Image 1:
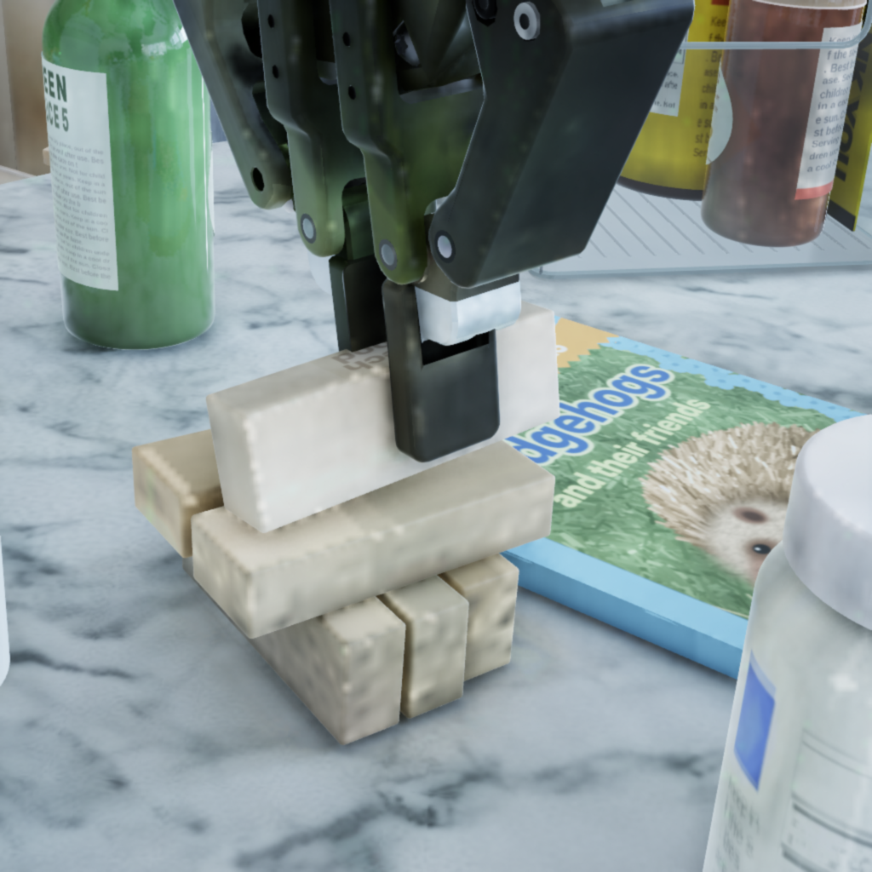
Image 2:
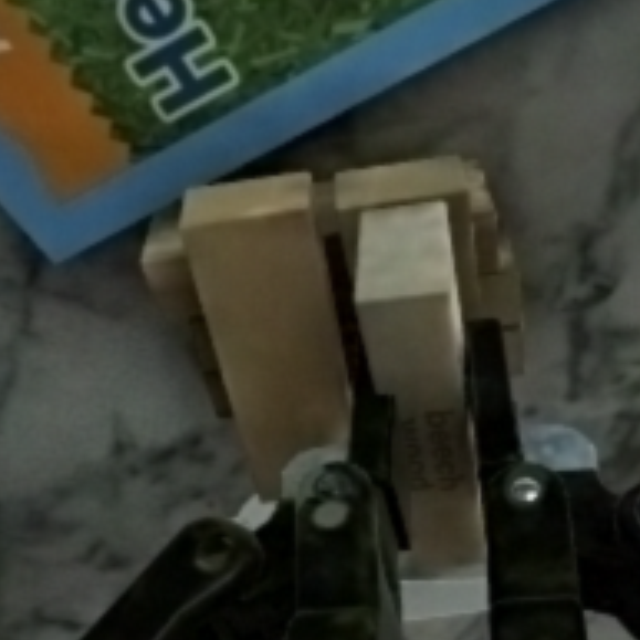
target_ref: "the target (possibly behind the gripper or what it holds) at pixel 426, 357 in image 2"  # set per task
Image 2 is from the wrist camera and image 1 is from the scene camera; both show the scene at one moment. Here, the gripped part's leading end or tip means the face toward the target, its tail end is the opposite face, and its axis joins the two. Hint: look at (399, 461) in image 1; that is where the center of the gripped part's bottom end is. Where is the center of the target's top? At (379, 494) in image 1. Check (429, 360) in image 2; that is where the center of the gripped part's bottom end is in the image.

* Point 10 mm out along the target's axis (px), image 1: (381, 451)
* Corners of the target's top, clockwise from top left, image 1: (186, 514), (488, 427), (560, 475), (248, 575)
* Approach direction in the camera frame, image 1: [-0.05, 0.88, 0.47]
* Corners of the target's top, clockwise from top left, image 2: (332, 208), (470, 185), (499, 473), (392, 490)
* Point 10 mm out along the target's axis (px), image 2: (431, 387)
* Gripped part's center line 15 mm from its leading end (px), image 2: (429, 413)
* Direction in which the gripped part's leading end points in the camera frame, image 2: [0.00, -0.71, 0.71]
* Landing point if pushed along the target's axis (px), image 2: (425, 340)
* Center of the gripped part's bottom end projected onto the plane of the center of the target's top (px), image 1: (398, 489)
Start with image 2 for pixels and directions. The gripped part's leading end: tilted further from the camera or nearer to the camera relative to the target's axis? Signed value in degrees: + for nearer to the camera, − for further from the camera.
4
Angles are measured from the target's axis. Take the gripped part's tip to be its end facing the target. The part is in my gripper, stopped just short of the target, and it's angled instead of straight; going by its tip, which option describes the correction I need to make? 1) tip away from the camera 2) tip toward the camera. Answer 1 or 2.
1
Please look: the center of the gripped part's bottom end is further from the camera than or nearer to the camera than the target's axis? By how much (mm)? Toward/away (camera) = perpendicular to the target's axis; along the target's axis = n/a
4.4 mm nearer
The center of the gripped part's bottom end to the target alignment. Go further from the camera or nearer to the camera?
Further
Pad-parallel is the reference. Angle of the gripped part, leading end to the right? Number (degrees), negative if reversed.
1
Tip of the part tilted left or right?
Right
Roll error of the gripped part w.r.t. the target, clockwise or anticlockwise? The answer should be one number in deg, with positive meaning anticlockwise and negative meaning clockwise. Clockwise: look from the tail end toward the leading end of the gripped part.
1
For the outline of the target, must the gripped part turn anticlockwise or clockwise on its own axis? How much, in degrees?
1 deg clockwise
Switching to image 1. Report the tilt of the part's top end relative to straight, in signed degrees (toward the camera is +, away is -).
-3°
